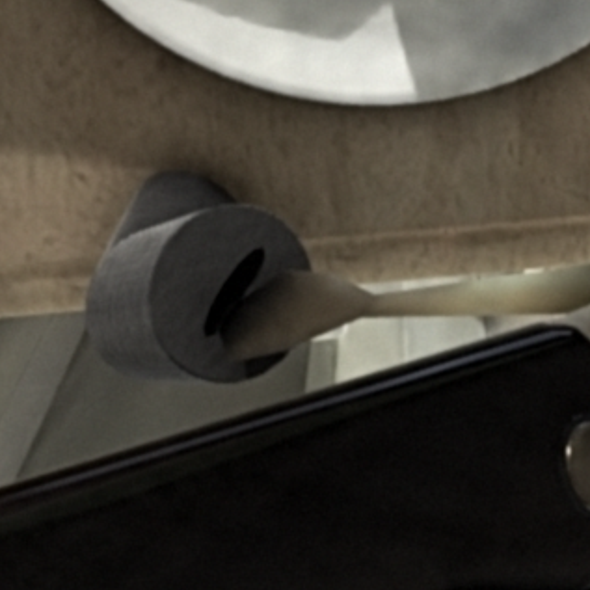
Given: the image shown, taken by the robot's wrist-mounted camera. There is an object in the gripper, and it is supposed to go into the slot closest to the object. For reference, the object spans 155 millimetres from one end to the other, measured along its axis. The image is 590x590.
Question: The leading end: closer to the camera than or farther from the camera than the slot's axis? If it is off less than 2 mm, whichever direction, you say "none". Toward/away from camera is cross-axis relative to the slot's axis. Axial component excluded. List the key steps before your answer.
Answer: Leading end at [230, 317], slot at [234, 291]
Gap along the axis ≈ 4.8 mm
Pushed straight in, it lands at [221, 318]
Its miss has a component of 14.8 px closer to the camera
Scale that way ≈ 5.01 px/mm
Offset = 14.8 / 5.01 = 3.0 mm
So: Closer

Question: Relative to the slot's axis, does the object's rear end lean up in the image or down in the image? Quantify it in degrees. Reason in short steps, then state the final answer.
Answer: Leading end at [230, 317]
50 mm back along its center line: [335, 308]
If it were straight, that would be at [337, 305]
The difference has a component of 2.8 px down in the image
At about 6.6 px/mm, that's 2.8 / 6.6 = 0.4 mm
Its rear end leans asin(0.4 / 50) = 0° that way
So: 0°

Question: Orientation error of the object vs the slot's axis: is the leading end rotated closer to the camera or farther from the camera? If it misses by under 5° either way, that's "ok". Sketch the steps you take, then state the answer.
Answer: Leading end at [230, 317]
50 mm back along its center line: [335, 308]
If it were straight, that would be at [337, 305]
The difference has a component of 2.5 px closer to the camera
At about 5.88 px/mm, that's 2.5 / 5.88 = 0.4 mm
Its rear end leans asin(0.4 / 50) = 0° that way
So: ok

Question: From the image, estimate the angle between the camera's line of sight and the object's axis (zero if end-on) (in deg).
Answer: 19°

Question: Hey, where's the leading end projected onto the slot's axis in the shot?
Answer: [243, 289]
